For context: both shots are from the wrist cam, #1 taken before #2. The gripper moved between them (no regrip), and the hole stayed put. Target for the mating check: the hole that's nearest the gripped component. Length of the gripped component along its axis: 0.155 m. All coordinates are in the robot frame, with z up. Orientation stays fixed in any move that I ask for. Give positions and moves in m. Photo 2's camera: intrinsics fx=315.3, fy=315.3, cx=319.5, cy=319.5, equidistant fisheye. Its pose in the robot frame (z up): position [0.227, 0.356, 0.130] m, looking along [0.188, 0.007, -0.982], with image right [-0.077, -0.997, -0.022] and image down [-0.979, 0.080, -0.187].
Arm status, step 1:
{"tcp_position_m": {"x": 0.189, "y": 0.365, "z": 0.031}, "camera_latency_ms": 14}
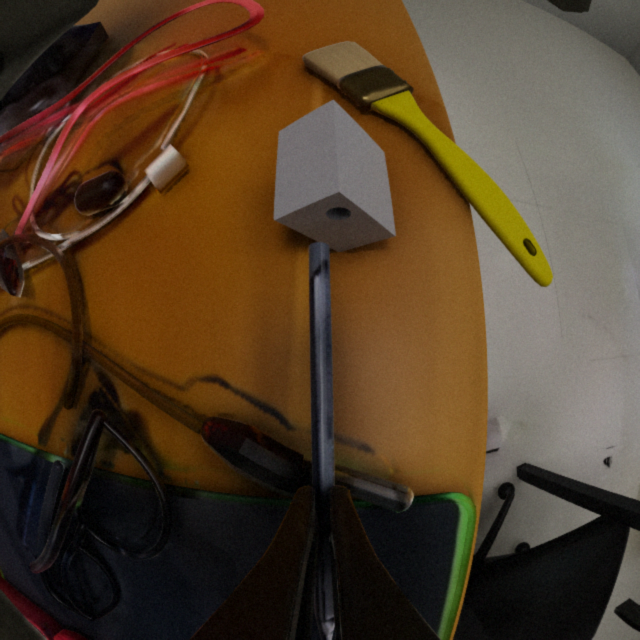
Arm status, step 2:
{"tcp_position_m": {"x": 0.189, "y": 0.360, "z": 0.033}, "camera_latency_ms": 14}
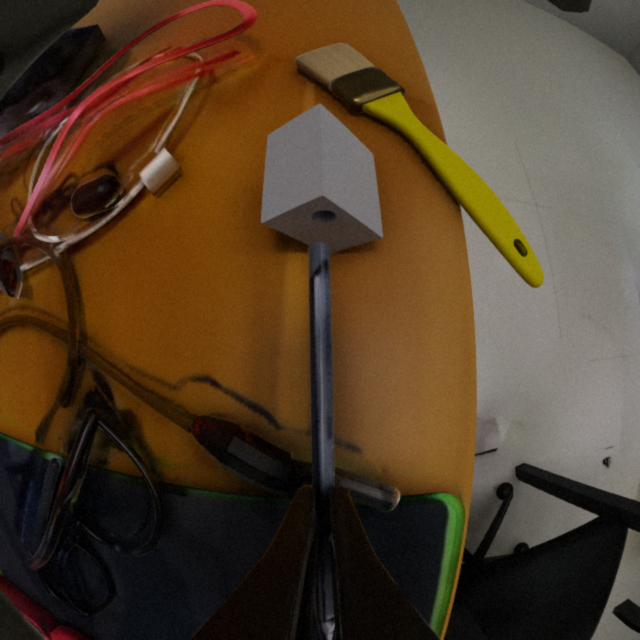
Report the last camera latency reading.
14 ms
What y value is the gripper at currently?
0.360 m
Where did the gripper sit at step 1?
{"x": 0.189, "y": 0.365, "z": 0.031}
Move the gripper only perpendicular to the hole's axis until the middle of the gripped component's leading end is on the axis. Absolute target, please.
{"x": 0.189, "y": 0.358, "z": 0.037}
